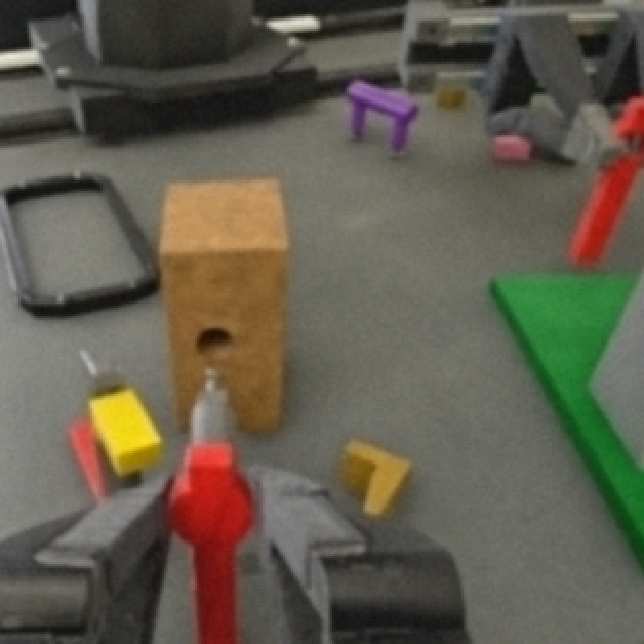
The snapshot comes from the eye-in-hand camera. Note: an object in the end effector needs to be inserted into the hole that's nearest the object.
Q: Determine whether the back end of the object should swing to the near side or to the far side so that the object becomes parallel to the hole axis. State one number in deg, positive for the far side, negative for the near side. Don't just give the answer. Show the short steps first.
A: Leading end at (213, 379)
50 mm back along its center line: (212, 462)
If it were straight, that would be at (213, 491)
The difference has a component of 25.8 px to the near side
At about 2.45 px/mm, that's 25.8 / 2.45 = 10.5 mm
Its back end leans asin(10.5 / 50) = 12° that way, so its leading end points to the far side
Answer: 12

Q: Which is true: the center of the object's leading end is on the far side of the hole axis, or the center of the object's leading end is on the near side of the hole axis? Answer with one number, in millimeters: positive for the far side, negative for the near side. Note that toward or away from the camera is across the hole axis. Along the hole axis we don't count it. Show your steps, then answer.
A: Leading end at (213, 379), hole at (215, 343)
Gap along the axis ≈ 17.2 mm
Pushed straight in, it lands at (213, 348)
Its miss has a component of 4.6 px to the far side
Scale that way ≈ 2.3 px/mm
Offset = 4.6 / 2.3 = 2.0 mm
Answer: 2.0

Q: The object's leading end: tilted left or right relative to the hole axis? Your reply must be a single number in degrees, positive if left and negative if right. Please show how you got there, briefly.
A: Leading end at (213, 379)
50 mm back along its center line: (212, 462)
If it were straight, that would be at (213, 491)
The difference has a component of 0.8 px left
At about 3.62 px/mm, that's 0.8 / 3.62 = 0.2 mm
Its back end leans asin(0.2 / 50) = 0° that way
Answer: 0

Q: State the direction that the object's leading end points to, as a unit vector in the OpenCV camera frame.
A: [0.03, -0.52, 0.85]

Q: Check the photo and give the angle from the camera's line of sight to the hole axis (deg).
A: 36
